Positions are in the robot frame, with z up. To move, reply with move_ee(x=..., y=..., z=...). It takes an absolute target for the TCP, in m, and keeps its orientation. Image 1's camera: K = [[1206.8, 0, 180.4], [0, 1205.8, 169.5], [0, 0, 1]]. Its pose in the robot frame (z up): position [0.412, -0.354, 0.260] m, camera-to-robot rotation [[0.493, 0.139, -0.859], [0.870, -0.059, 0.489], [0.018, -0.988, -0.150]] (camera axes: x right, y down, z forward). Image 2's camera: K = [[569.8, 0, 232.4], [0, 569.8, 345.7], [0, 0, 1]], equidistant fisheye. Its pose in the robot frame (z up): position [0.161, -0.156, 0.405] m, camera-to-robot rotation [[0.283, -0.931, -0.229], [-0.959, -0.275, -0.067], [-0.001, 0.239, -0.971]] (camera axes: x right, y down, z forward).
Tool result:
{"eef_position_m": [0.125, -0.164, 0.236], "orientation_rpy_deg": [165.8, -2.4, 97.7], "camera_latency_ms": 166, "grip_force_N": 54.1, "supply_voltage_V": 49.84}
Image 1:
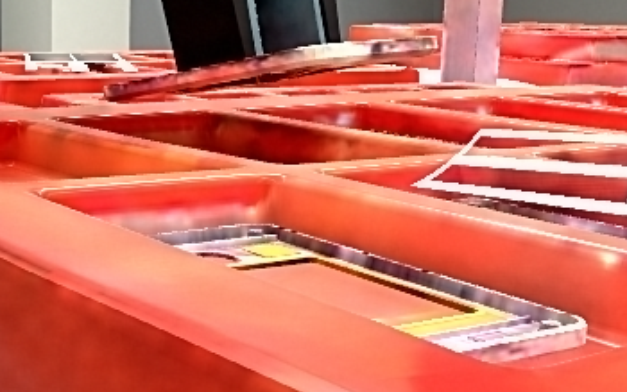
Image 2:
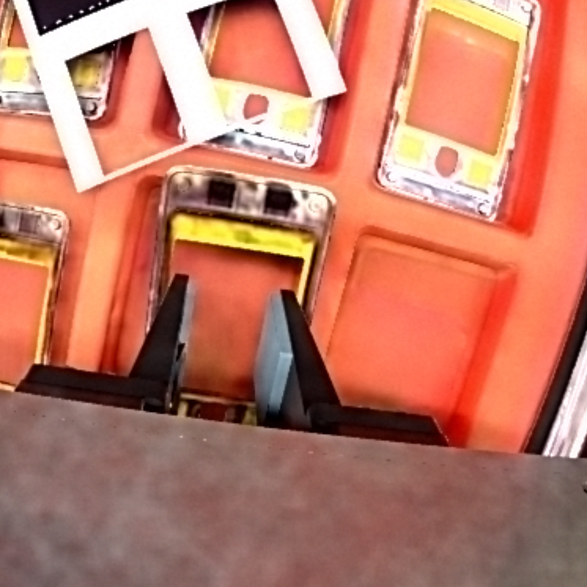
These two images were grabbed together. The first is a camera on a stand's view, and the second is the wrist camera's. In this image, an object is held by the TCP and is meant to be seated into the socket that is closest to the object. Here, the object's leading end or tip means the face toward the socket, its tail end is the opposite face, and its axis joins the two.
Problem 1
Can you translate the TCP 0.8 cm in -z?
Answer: move_ee(x=0.125, y=-0.164, z=0.228)
